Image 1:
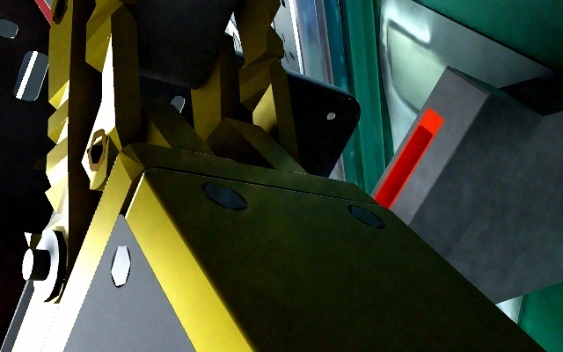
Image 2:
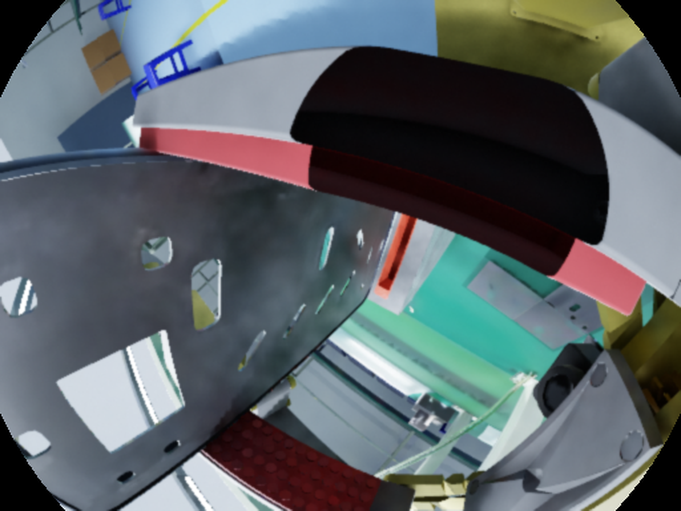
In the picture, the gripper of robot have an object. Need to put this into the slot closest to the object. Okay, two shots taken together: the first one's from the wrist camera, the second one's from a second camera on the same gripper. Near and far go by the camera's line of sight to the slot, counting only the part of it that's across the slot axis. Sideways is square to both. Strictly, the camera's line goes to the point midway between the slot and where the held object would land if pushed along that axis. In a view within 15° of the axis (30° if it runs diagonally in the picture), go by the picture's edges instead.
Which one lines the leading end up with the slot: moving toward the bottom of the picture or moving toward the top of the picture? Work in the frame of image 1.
Down
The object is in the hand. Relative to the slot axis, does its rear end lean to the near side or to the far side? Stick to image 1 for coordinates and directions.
Near side
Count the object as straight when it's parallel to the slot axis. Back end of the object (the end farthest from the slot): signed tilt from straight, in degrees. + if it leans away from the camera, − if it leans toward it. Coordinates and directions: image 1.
-4°
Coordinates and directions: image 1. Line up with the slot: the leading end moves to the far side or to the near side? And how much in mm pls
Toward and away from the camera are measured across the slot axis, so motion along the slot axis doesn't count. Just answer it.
2.8 mm to the near side
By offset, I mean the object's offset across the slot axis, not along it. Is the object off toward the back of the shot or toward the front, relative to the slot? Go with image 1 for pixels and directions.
Toward the back
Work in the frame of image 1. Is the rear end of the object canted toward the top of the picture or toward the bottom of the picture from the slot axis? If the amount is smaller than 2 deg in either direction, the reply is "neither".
neither
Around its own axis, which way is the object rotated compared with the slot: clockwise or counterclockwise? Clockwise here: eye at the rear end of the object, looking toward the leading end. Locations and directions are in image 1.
Counterclockwise
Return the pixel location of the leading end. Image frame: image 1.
(319, 182)
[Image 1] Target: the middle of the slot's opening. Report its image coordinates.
(378, 208)
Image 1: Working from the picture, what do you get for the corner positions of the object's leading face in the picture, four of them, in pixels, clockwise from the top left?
(353, 103), (364, 112), (286, 256), (278, 245)
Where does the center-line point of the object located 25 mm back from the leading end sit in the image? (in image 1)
(267, 170)
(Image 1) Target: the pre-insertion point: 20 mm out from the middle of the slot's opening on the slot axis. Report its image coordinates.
(341, 198)
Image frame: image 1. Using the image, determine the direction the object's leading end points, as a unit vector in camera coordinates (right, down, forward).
[0.79, 0.18, 0.58]
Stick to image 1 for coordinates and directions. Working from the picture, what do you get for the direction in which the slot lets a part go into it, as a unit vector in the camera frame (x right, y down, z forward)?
[0.83, 0.22, 0.52]
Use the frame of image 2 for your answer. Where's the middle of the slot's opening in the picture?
(401, 239)
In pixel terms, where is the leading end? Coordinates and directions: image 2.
(379, 240)
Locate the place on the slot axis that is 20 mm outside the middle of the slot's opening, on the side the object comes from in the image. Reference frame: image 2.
(391, 244)
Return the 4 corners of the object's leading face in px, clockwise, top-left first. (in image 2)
(389, 181), (403, 185), (369, 294), (357, 288)
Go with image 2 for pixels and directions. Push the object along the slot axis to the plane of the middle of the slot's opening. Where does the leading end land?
(397, 233)
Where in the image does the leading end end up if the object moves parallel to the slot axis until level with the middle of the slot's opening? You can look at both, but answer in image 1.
(377, 197)
